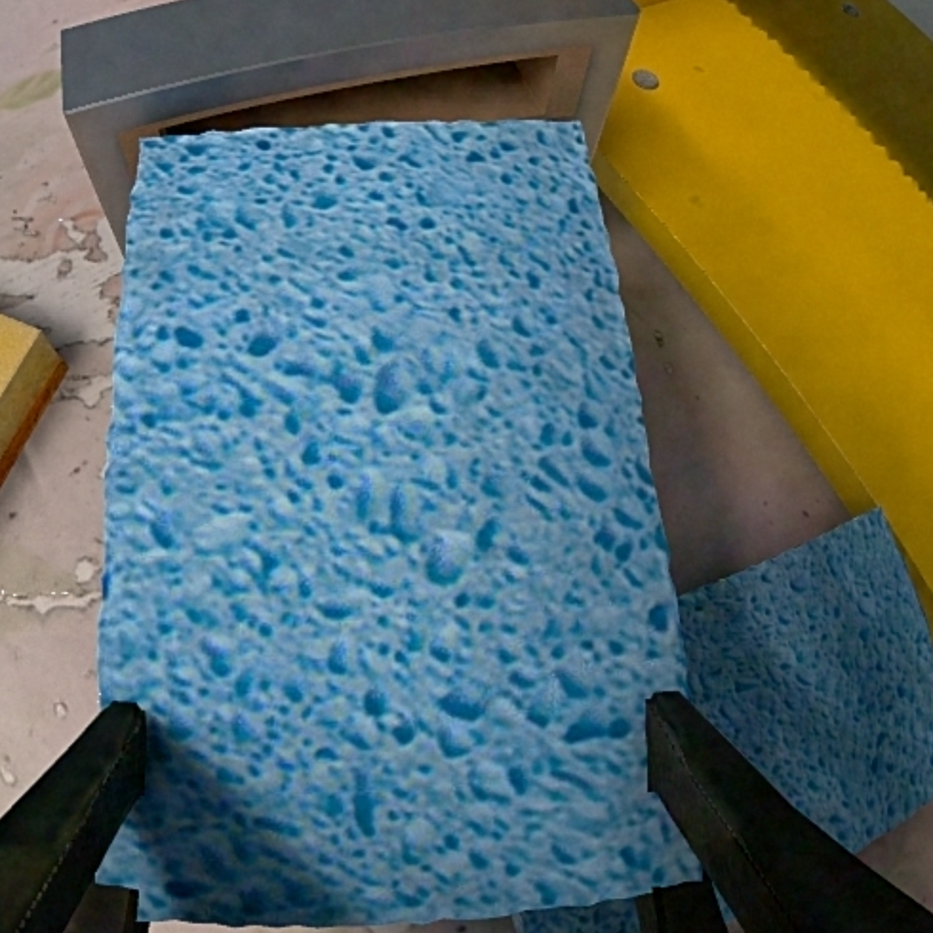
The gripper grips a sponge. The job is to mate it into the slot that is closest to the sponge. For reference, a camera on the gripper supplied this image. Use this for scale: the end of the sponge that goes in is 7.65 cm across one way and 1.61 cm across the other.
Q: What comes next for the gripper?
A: Swing the sponge's back end 13° right, pivoting on its leading end. Shift the sponge 0.0034 m right and 0.0046 m away from the camera. Then slide it straight in.
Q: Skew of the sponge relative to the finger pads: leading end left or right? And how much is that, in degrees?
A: Left, 3°
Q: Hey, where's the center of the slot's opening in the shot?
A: (367, 115)
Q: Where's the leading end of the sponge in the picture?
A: (361, 150)
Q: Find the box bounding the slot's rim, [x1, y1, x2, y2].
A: [157, 54, 559, 188]
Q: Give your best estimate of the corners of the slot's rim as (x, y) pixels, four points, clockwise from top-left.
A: (157, 128), (559, 54), (544, 114), (175, 188)
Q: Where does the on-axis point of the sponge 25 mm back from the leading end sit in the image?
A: (368, 268)
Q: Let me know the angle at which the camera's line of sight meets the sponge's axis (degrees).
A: 49°
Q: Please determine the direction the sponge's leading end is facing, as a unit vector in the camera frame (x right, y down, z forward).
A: [-0.04, -0.91, 0.41]
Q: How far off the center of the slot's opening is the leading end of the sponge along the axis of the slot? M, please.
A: 0.0117 m
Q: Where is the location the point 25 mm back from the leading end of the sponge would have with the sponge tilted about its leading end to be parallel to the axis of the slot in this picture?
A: (403, 261)
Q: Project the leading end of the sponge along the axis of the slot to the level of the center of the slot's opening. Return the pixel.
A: (344, 106)
